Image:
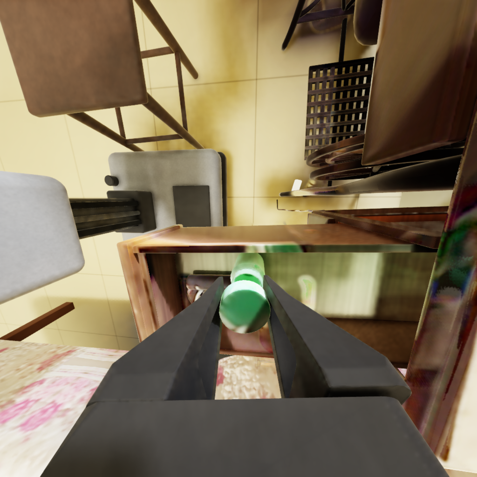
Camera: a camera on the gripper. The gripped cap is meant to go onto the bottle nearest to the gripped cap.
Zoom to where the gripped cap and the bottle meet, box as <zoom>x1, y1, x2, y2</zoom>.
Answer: <zoom>200, 240, 300, 340</zoom>
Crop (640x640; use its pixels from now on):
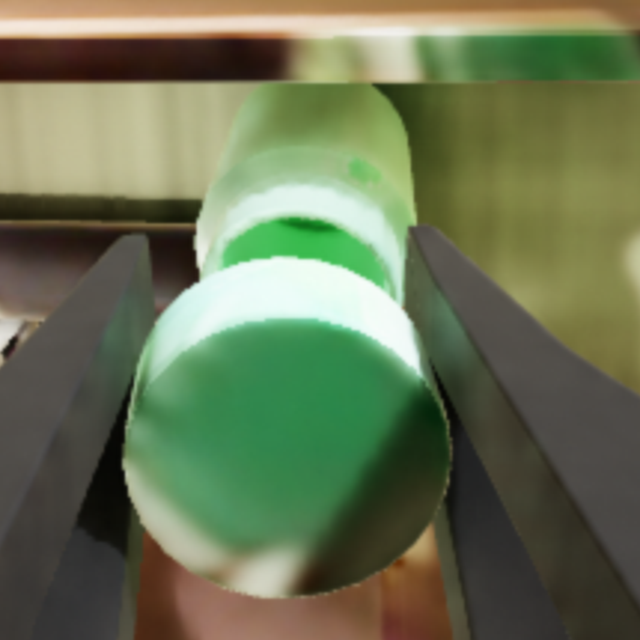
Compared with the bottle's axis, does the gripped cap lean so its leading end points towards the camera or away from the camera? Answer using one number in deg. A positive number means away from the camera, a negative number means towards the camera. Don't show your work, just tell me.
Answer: 2
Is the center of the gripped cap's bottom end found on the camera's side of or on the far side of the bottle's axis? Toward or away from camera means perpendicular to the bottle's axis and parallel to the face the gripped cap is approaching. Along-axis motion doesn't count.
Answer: Camera's side
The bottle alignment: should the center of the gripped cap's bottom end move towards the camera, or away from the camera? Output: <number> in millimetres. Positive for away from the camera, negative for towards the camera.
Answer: 3.3
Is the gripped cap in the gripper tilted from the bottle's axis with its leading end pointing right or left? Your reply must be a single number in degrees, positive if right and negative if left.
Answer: -7
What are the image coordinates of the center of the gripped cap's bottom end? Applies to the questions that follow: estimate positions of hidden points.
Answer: (283, 389)
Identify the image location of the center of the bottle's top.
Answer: (298, 302)
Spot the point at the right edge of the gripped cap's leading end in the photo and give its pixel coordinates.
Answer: (429, 402)
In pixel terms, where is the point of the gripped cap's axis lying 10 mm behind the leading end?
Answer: (287, 457)
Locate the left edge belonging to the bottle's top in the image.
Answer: (197, 286)
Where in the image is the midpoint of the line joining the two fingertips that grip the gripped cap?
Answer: (278, 272)
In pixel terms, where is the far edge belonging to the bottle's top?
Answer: (287, 391)
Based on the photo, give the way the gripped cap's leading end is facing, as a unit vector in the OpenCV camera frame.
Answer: [0.00, -0.23, 0.97]
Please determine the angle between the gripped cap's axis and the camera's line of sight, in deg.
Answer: 35°
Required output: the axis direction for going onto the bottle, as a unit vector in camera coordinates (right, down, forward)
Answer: [0.12, -0.24, 0.96]
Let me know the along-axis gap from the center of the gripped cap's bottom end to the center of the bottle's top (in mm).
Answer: 21.4 mm
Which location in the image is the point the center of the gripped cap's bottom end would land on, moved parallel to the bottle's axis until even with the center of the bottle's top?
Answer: (298, 277)
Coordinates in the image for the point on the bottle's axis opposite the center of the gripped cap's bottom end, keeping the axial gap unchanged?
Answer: (284, 417)
